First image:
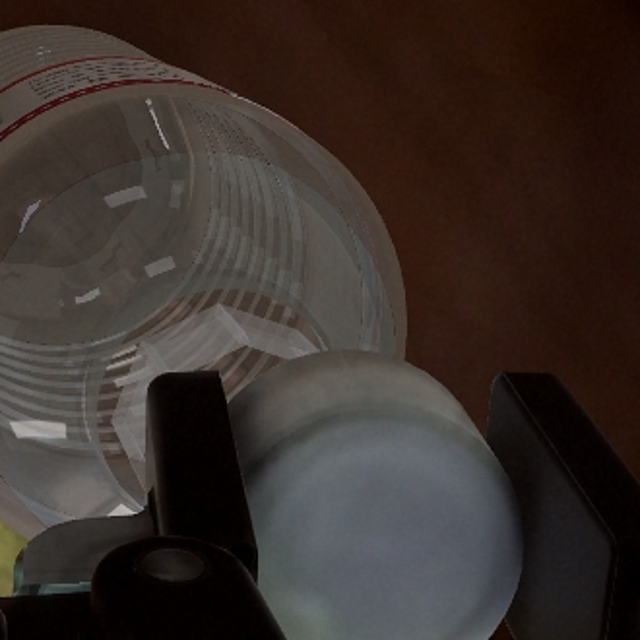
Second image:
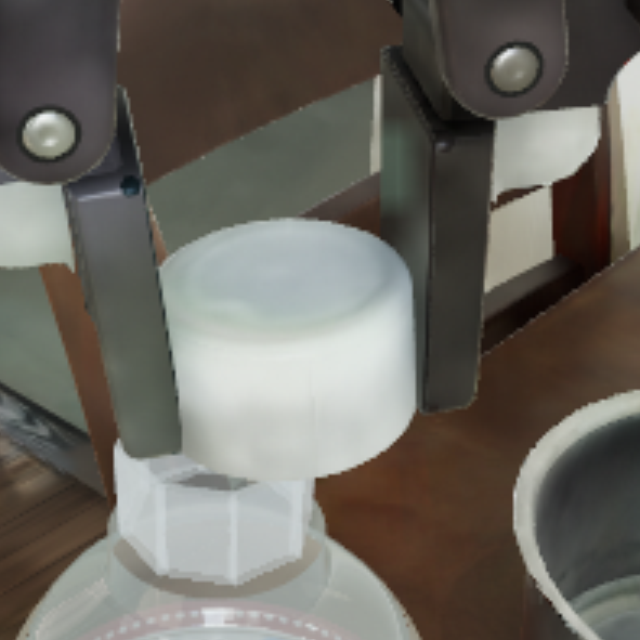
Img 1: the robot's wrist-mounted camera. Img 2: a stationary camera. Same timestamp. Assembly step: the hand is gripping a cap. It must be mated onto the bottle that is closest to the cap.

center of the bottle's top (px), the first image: (248, 446)
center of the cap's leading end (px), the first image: (338, 490)
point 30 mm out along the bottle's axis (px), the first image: (326, 551)
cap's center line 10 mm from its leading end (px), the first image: (357, 529)
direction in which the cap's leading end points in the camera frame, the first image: [-0.05, -0.22, 0.97]
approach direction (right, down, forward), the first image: [-0.16, -0.18, 0.97]
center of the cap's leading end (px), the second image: (287, 400)
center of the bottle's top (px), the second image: (217, 438)
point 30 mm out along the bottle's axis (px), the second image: (216, 208)
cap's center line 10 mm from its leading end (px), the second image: (281, 328)
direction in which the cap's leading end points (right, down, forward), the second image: [0.08, 0.80, 0.59]
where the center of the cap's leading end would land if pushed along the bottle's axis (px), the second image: (286, 446)
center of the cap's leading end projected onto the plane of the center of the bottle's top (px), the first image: (321, 470)

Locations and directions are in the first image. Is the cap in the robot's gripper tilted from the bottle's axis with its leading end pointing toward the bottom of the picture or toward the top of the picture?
up

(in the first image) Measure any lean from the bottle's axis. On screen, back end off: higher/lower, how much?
Lower, 2.2°

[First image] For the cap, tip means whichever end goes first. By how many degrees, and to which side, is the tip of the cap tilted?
5.9° to the right

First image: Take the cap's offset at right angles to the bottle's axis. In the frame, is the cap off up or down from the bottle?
down

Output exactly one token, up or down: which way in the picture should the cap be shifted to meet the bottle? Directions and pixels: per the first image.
up

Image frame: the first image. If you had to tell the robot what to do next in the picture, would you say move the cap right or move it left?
I'd say move it left.

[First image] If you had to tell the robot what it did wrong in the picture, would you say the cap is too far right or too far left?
I'd say it's too far right.
